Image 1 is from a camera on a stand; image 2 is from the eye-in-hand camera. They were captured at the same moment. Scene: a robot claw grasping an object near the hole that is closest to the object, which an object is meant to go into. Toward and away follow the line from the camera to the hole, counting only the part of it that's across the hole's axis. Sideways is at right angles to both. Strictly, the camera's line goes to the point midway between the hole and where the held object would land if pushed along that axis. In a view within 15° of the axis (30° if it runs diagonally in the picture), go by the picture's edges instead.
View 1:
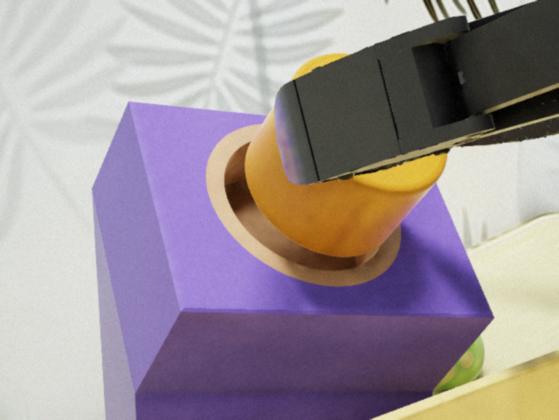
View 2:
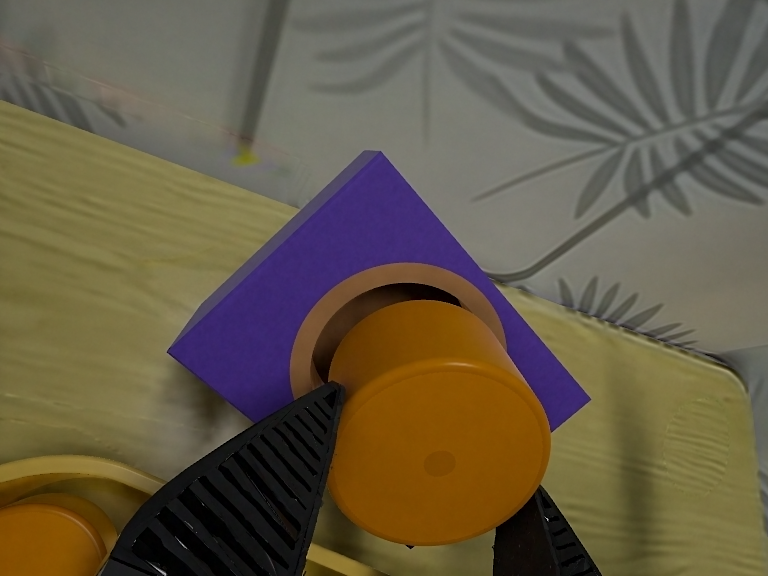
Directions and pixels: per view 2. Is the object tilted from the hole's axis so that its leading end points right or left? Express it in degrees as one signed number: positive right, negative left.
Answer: +5
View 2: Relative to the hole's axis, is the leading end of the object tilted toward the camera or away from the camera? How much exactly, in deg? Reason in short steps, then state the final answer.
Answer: If it were straight, the object would be seen about 30° from end-on
It's seen about 33° from end-on
Its tail end leans 33 - 30 = 3° away from the camera, so its leading end points toward the camera
Answer: toward, 3°
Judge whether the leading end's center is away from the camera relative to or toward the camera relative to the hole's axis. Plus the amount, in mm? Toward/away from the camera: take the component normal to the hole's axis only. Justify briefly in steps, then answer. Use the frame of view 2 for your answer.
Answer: View 2: leading end at (417, 379), hole at (401, 369)
View 1: leading end at (319, 188), hole at (305, 201)
Let g be the gap along the axis, d the offset away from view 2's camera, and s the offset to the right in view 2
s ≈ 3.2 mm
In view 2 it looks 4.5 mm out along the axis: 0.48 g + 0.88 d - 0.02 s = 4.5
In view 1 it looks 5.7 mm out along the axis: 0.75 g + 0.2 d + 0.62 s = 5.7
Solving: g = 4.2 mm, d = 2.9 mm
Answer: away, 2.9 mm
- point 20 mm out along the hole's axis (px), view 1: (330, 160)
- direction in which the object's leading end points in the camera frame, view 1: [-0.41, 0.56, 0.72]
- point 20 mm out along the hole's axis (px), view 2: (414, 402)
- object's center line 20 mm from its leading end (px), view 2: (427, 419)
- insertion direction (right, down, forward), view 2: [-0.14, -0.28, 0.95]
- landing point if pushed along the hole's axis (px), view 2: (414, 373)
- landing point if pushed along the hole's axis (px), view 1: (314, 197)
